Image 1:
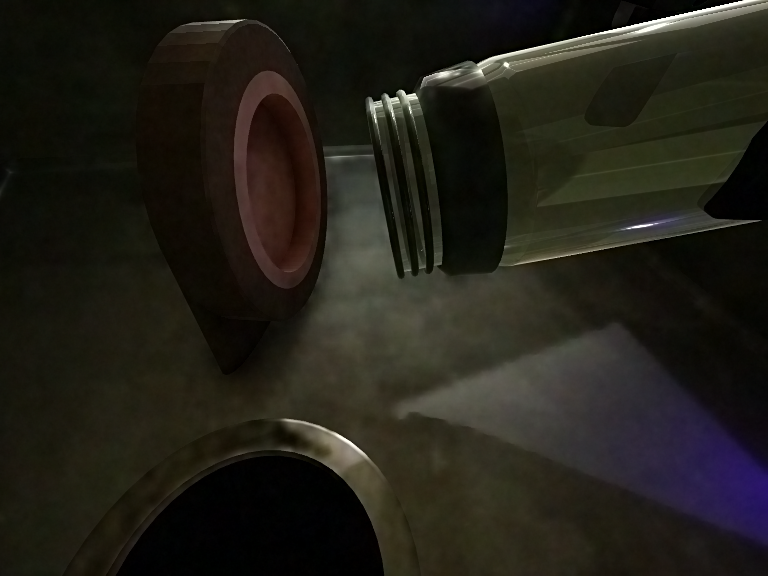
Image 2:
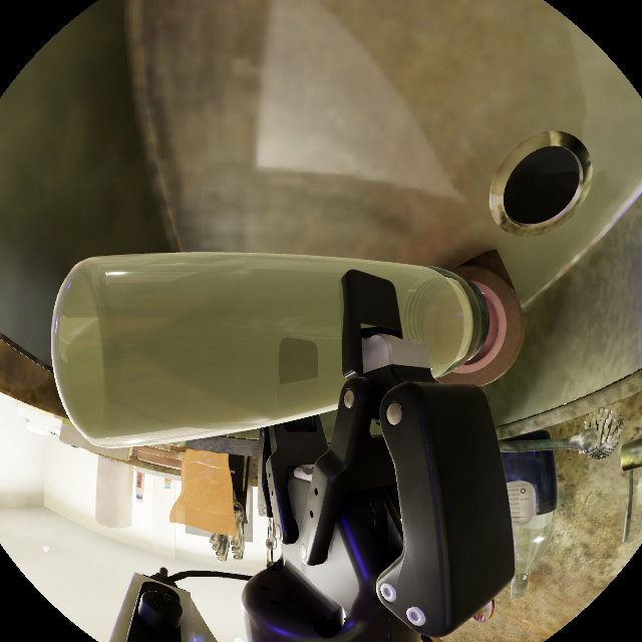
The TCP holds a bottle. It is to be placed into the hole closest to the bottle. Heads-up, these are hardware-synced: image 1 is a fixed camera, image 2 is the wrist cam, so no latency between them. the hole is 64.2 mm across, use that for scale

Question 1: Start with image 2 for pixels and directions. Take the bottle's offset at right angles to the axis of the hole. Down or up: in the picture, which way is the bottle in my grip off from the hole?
up
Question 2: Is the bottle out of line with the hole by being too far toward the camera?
Yes
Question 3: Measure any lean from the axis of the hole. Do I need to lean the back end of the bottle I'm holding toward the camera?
Yes.
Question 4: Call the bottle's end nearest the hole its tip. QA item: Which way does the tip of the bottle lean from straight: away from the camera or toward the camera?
The tip leans 5° toward the camera.
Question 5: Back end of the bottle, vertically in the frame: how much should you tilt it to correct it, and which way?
12°, up
